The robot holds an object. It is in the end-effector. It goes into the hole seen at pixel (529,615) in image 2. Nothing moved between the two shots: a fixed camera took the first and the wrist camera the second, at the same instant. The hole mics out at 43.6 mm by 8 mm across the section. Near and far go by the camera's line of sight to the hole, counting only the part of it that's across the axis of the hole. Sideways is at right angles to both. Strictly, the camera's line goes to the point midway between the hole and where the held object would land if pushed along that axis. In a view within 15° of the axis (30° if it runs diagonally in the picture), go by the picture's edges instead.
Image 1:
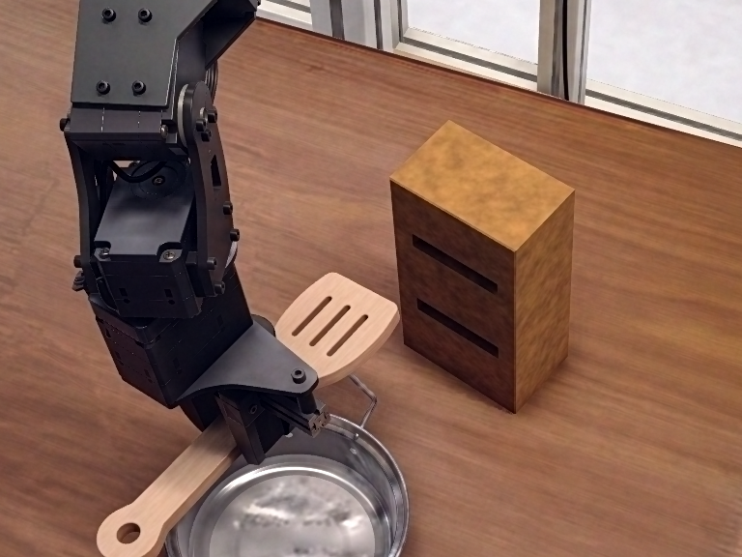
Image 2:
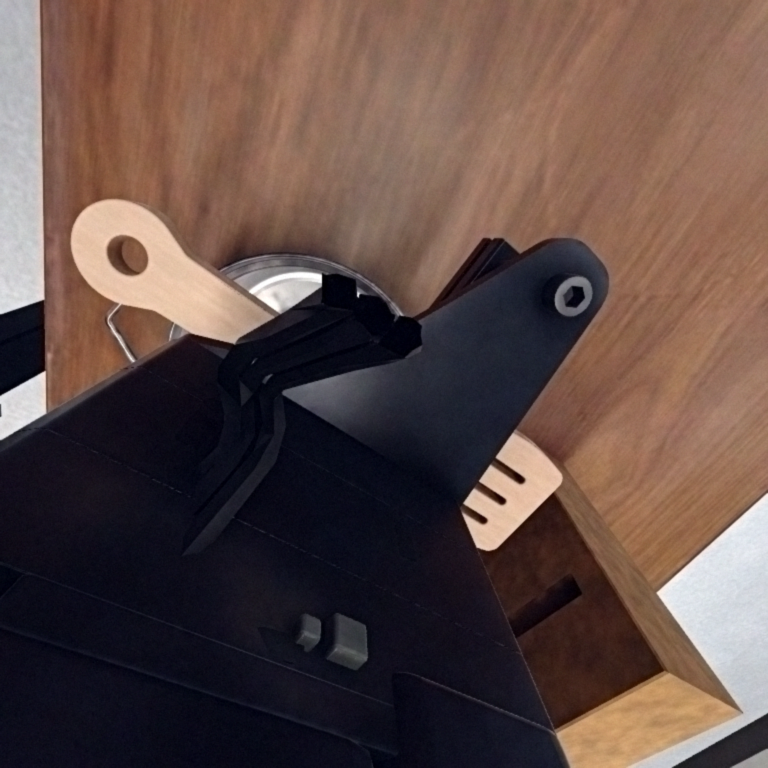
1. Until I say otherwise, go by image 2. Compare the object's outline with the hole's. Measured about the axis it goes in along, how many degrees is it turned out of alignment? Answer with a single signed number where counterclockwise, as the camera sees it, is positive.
+7 degrees
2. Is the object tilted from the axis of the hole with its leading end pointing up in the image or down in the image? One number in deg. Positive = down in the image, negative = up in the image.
1
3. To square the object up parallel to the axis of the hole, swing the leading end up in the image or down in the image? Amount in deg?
Up, 1°
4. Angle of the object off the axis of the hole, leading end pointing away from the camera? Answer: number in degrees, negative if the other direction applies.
-2
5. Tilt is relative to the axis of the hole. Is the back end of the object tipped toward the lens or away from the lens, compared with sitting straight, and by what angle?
Away from the lens, 2°
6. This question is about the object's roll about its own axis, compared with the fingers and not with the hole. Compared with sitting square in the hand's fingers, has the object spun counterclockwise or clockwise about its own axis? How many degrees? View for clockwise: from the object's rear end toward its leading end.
0°
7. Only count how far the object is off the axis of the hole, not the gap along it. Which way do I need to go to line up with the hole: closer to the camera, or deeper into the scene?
Deeper into the scene.
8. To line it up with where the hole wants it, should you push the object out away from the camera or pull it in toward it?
Push out
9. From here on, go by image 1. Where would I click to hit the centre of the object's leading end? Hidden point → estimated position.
[367, 292]
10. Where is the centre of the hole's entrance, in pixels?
[454, 264]
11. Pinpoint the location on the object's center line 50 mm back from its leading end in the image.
[288, 374]
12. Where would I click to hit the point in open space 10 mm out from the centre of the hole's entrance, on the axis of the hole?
[439, 280]
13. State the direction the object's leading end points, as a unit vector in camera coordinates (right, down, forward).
[0.63, -0.65, 0.42]
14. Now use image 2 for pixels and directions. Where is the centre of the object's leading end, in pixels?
[524, 511]
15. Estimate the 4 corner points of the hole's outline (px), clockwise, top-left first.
[484, 633], [570, 572], [582, 593], [489, 656]
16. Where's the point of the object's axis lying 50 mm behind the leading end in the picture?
[415, 439]
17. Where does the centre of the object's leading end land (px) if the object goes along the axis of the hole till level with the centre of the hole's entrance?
[568, 540]
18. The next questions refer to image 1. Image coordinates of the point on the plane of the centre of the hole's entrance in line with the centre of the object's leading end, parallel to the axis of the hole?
[404, 255]
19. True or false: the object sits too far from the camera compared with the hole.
True
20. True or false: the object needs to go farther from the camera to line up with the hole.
False
